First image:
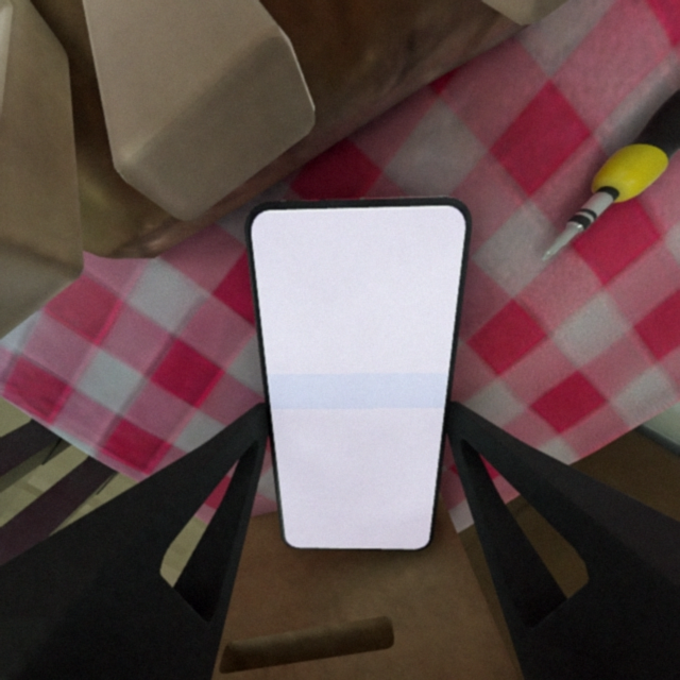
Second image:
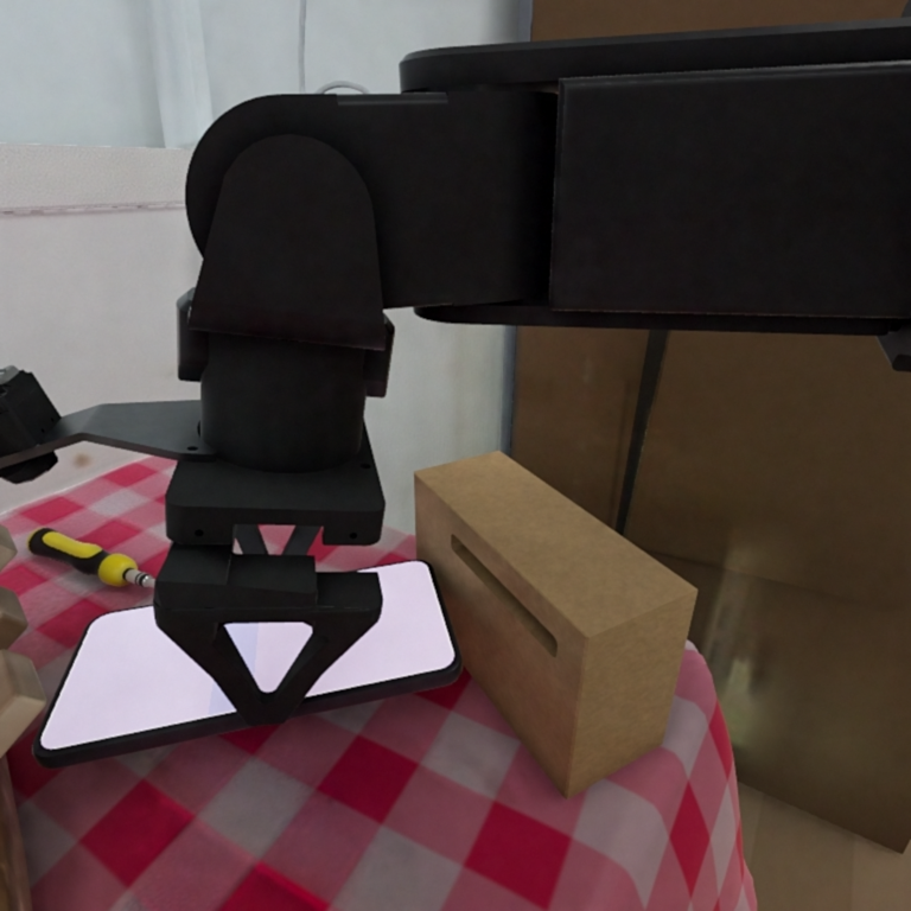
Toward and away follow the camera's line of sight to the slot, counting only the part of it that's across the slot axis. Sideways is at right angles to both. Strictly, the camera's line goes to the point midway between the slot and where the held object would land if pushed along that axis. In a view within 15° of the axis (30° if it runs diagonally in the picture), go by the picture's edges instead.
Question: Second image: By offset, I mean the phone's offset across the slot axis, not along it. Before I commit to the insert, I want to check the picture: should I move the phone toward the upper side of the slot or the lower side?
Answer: Move it toward the upper side in the picture.

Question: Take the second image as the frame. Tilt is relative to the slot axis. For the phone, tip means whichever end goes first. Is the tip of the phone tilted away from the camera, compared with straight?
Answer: No

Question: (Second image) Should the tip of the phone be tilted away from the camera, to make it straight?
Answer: Yes

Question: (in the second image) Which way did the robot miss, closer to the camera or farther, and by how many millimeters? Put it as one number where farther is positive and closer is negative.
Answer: +41 mm

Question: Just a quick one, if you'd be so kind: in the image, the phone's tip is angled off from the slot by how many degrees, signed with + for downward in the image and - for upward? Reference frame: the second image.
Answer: +9°
